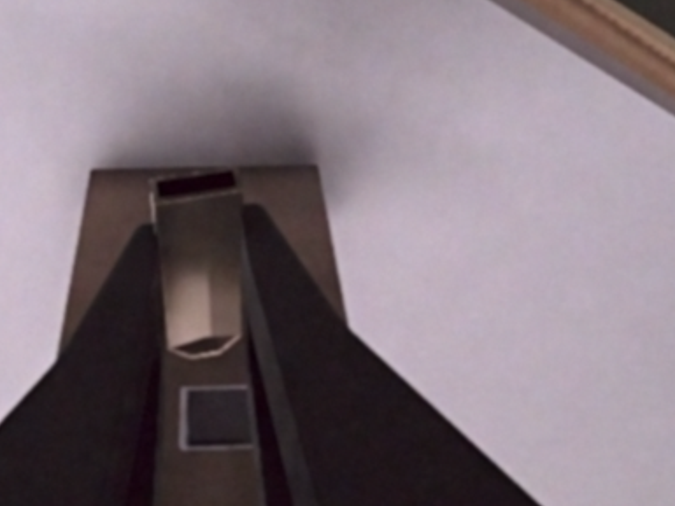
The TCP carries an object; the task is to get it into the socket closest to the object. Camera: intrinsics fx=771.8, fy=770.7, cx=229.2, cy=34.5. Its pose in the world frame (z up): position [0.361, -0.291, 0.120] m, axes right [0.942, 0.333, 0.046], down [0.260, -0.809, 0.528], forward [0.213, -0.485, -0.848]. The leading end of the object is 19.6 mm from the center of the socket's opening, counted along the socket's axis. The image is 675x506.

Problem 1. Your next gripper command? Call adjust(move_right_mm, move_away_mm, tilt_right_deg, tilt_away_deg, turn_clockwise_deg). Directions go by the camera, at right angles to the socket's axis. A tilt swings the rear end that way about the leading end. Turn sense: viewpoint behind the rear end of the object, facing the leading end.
adjust(5.4, 0.0, 1, 5, 9)
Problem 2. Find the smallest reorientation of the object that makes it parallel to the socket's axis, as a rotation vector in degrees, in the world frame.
[-5, -2, -1]
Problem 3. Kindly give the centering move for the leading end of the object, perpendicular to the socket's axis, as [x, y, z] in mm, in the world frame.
[5.1, 1.8, 0.1]
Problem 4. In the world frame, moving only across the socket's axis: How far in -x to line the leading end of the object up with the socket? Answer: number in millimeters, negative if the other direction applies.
-5.1
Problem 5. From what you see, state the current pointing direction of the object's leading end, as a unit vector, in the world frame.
[0.34, -0.94, -0.09]
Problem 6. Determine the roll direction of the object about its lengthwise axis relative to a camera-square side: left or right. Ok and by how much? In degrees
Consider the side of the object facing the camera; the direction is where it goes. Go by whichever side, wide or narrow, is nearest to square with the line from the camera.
right, 7°
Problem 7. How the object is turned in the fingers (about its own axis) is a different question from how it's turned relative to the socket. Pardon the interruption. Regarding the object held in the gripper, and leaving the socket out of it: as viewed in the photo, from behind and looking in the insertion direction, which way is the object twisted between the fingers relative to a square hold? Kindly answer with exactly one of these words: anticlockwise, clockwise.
anticlockwise
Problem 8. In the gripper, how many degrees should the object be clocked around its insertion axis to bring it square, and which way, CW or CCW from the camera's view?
8° CW
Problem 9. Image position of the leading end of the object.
(203, 344)
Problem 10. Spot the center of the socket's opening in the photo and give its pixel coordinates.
(236, 416)
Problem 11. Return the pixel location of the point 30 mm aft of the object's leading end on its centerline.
(197, 221)
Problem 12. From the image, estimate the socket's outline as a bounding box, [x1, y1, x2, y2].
[184, 387, 290, 447]
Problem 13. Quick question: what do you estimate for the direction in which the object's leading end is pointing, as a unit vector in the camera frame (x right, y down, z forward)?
[0.01, 0.80, 0.60]
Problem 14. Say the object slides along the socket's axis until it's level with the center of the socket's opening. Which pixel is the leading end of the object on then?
(205, 416)
